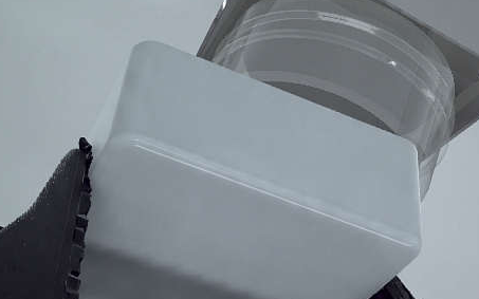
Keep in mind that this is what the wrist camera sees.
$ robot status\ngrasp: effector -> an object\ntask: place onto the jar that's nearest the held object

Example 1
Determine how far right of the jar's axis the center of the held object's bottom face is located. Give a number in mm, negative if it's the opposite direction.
-14
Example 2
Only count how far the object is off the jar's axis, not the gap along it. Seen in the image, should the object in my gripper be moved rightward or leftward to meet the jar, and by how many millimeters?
Rightward, 14 mm
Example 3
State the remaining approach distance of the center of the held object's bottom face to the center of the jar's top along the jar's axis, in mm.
12 mm
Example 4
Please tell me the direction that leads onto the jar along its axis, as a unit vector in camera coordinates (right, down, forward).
[0.36, -0.78, 0.50]
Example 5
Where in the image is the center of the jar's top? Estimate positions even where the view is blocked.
x=307, y=154
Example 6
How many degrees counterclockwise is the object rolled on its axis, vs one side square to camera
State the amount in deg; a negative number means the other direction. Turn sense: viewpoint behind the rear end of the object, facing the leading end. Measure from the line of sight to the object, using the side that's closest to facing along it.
-19
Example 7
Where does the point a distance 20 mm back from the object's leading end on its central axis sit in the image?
x=213, y=258
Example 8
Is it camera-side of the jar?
No.
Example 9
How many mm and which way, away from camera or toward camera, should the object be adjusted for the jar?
2 mm toward the camera.
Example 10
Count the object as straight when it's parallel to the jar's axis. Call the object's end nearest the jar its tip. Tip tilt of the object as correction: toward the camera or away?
As correction, the tip should be tilted 11° toward the camera.
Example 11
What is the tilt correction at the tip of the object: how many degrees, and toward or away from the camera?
11° toward the camera
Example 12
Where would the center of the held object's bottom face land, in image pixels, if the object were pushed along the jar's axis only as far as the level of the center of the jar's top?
x=244, y=135
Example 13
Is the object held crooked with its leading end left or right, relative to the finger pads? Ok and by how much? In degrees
right, 1 degree
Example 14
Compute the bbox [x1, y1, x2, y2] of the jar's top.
[195, 70, 430, 224]
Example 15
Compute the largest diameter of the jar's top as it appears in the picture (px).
244 px
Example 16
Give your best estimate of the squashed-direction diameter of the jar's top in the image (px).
133 px
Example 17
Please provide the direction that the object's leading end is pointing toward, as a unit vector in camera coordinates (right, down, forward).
[0.12, -0.75, 0.66]
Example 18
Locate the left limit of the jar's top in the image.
x=194, y=108
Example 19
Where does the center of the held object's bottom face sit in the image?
x=224, y=181
